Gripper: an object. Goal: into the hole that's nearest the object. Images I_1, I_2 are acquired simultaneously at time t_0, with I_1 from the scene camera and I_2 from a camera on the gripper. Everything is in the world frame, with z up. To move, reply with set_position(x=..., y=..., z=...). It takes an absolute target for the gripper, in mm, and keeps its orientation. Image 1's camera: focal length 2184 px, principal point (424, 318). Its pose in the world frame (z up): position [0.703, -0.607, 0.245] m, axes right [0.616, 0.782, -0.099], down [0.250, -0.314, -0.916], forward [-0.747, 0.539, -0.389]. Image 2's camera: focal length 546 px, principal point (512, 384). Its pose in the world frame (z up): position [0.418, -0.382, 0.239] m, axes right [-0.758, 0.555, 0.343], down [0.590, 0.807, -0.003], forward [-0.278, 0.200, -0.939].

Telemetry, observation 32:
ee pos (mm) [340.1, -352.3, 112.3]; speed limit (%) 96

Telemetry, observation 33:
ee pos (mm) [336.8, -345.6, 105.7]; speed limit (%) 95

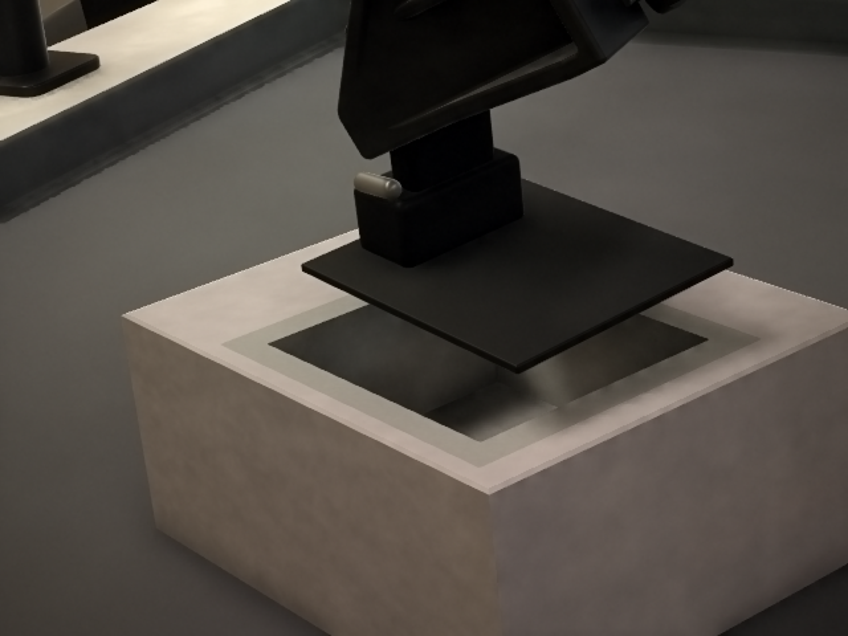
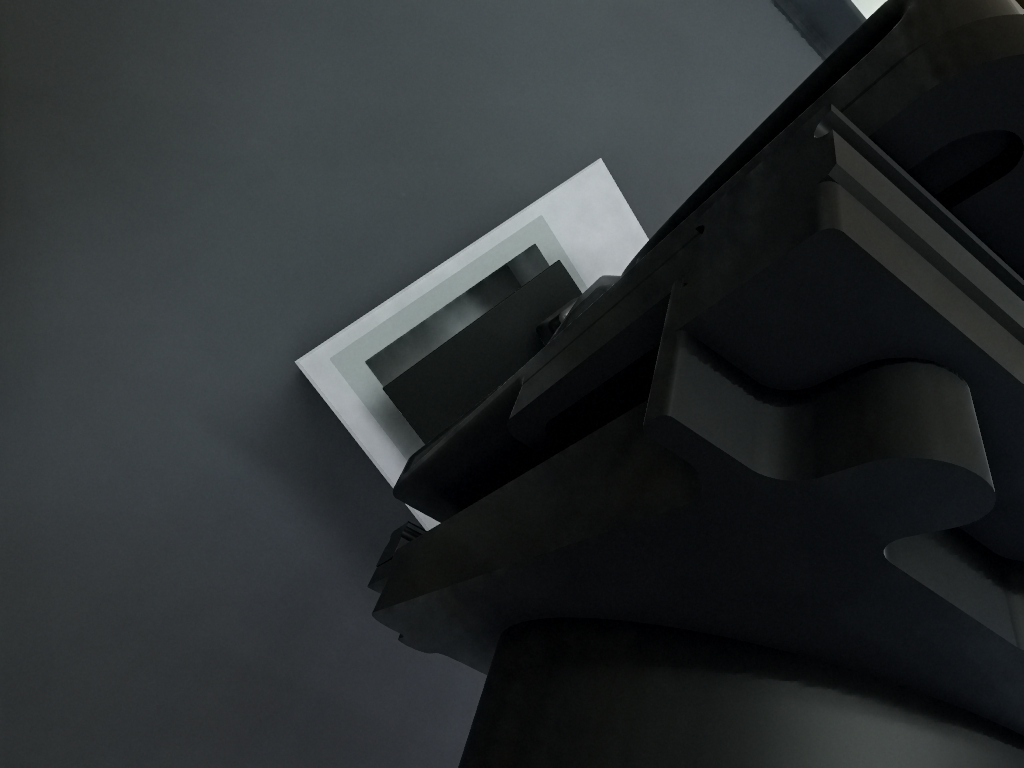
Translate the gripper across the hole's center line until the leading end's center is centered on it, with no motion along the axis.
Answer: set_position(x=334.1, y=-353.3, z=105.7)
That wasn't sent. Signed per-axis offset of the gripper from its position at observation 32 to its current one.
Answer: [-3.3, 6.7, -6.6]
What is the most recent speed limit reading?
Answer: 95%
